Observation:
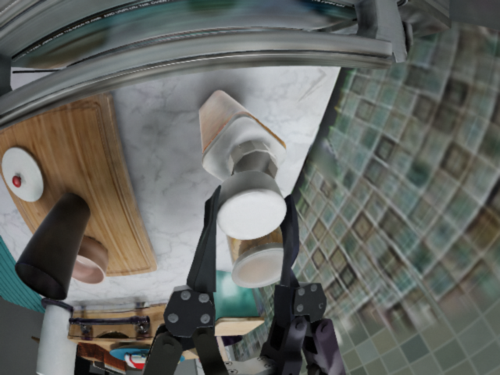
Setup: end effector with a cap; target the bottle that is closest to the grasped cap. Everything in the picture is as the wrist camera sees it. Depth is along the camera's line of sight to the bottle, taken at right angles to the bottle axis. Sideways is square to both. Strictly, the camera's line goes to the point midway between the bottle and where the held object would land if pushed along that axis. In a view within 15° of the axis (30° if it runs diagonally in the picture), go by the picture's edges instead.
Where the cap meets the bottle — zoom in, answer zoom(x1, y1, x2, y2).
zoom(150, 140, 300, 290)
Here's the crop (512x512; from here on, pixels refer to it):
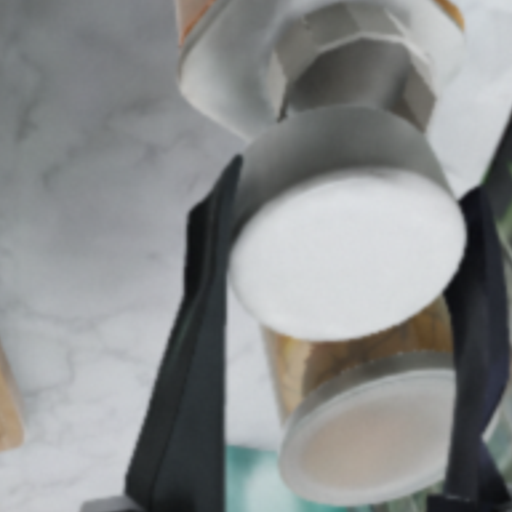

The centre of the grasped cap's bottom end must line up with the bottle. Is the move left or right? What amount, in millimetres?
13 mm right

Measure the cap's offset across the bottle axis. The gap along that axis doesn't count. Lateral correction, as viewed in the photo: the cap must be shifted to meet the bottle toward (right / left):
Right

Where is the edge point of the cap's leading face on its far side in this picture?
(365, 261)

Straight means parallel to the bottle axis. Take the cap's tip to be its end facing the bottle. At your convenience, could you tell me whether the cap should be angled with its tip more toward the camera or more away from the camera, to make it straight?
Away

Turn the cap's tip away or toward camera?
away

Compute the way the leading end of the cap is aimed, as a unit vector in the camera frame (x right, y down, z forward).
[-0.19, -0.61, 0.77]

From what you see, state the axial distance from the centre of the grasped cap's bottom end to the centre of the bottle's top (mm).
23

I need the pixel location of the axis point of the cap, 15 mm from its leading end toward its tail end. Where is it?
(345, 248)

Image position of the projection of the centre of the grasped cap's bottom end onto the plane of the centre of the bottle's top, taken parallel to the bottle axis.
(306, 131)

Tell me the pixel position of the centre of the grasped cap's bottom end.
(330, 193)

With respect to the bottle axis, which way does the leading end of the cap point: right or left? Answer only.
right

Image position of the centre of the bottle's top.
(362, 109)
